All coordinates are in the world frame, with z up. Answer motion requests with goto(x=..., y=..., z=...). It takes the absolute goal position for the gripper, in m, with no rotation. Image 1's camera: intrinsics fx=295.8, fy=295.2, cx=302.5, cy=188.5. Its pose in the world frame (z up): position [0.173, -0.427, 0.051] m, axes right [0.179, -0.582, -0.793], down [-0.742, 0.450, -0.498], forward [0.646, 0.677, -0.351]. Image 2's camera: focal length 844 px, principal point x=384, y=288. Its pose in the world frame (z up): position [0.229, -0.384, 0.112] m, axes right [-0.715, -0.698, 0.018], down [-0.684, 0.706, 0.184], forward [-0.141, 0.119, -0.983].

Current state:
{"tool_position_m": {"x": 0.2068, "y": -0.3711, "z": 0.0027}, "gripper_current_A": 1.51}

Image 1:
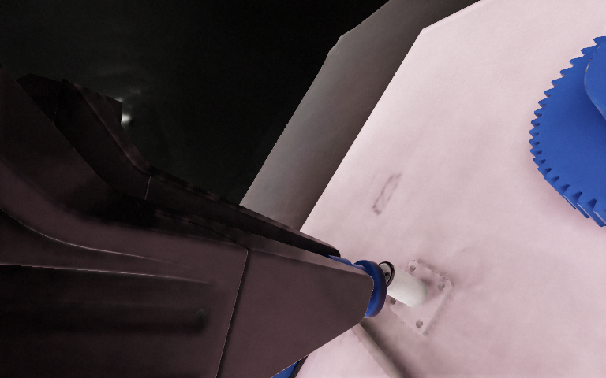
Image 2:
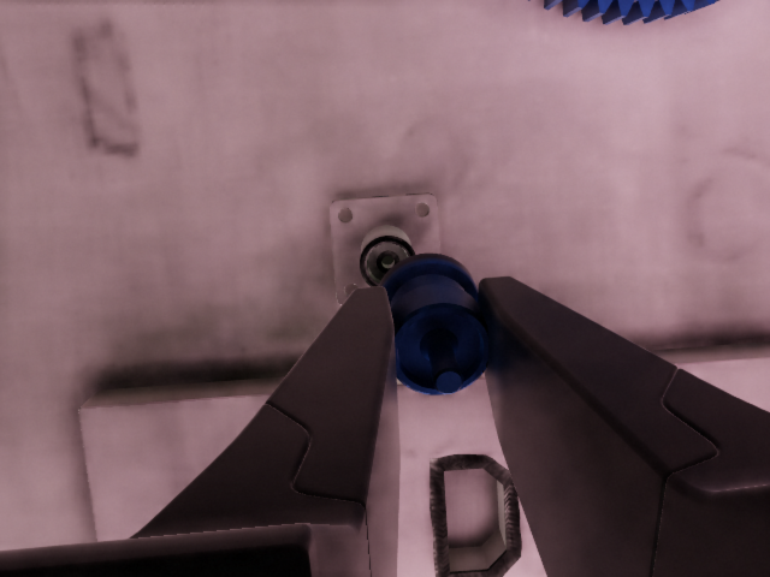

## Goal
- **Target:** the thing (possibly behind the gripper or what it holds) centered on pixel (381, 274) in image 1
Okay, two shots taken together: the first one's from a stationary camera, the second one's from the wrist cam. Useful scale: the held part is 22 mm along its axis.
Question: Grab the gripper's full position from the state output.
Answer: {"x": 0.2068, "y": -0.3711, "z": 0.0027}

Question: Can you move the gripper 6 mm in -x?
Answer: goto(x=0.2008, y=-0.3711, z=0.0027)
